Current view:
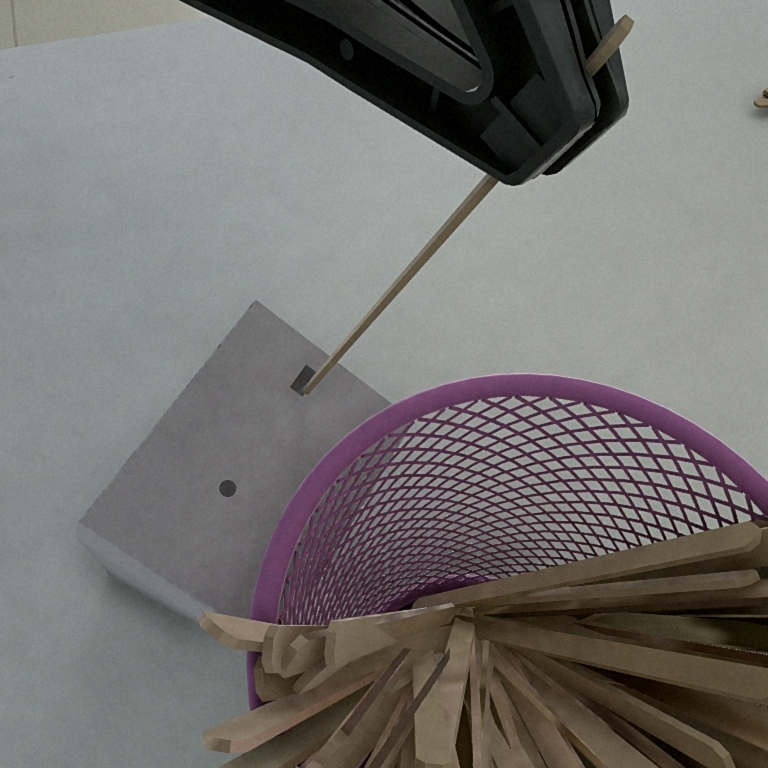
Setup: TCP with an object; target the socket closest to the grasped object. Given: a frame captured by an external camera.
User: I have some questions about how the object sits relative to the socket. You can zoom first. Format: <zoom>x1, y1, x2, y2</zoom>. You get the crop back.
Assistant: <zoom>270, 340, 380, 450</zoom>
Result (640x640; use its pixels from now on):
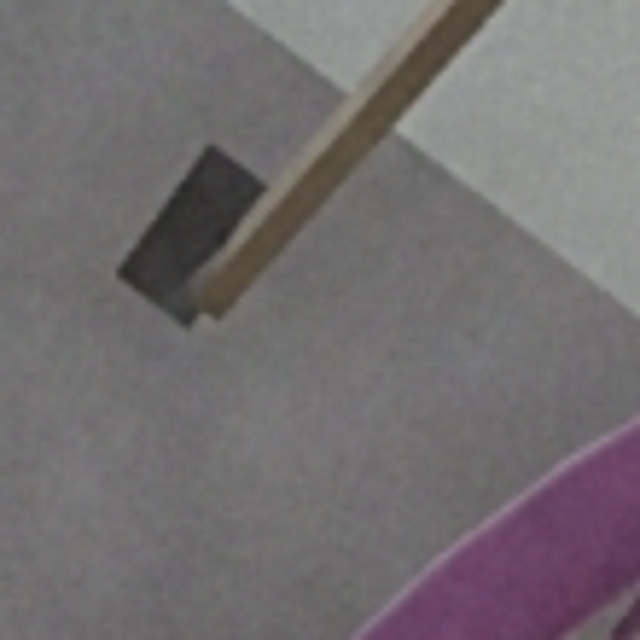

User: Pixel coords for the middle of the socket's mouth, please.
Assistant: (199, 235)

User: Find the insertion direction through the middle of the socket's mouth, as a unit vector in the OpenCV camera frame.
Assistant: [-0.39, 0.25, 0.89]

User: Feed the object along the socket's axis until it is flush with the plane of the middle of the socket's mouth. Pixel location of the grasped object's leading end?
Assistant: (202, 296)

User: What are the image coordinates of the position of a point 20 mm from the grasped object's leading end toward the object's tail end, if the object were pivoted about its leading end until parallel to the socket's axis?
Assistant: (386, 143)

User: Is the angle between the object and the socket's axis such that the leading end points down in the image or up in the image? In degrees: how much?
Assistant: down, 7°

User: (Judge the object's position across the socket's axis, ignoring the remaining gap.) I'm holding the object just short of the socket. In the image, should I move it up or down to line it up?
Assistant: up

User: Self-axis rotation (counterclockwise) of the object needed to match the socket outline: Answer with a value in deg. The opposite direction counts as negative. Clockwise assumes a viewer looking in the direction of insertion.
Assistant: -2
